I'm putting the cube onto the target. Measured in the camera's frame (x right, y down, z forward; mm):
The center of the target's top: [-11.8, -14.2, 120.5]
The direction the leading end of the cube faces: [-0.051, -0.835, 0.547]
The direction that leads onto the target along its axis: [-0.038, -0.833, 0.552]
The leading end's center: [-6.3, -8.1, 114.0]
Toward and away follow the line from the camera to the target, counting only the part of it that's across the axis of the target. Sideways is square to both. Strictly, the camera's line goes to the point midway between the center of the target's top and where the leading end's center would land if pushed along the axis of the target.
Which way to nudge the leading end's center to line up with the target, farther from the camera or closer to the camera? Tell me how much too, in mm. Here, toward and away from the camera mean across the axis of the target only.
Farther, 2 mm
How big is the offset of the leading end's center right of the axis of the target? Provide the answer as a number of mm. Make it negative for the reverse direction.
5
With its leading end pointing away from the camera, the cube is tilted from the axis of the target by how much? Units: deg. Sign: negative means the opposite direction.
0
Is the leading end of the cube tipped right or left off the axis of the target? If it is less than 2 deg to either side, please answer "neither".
neither
